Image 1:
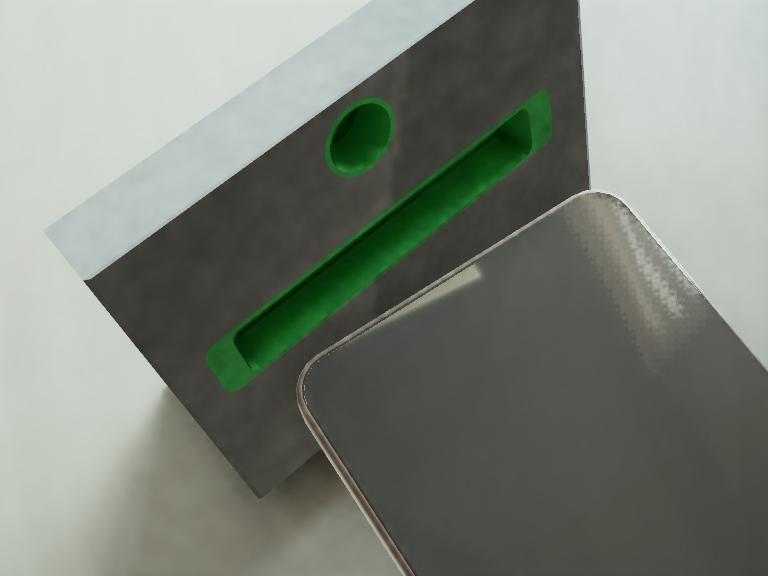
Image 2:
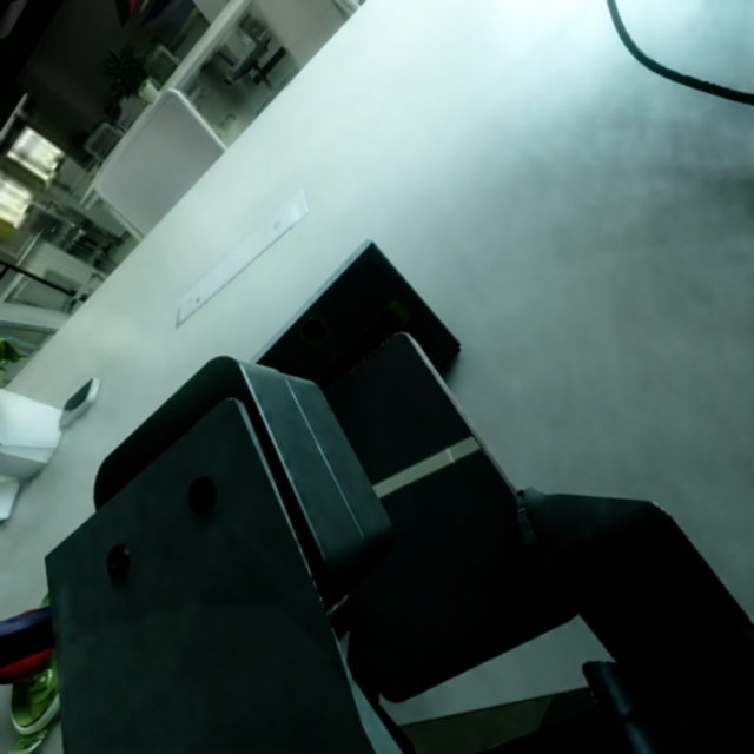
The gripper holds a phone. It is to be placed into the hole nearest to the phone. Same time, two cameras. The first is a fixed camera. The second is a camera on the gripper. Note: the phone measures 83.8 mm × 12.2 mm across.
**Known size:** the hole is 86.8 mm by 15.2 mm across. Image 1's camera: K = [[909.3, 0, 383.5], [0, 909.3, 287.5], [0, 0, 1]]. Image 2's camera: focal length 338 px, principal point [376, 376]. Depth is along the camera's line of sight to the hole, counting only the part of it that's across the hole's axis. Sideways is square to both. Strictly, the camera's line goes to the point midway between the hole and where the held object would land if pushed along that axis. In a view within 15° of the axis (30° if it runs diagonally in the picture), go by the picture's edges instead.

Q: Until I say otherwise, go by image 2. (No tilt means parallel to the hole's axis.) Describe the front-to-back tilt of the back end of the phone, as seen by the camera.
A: Leaning away from the camera
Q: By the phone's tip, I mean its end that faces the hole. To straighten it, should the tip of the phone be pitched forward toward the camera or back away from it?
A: The tip should be pitched back away from the camera.
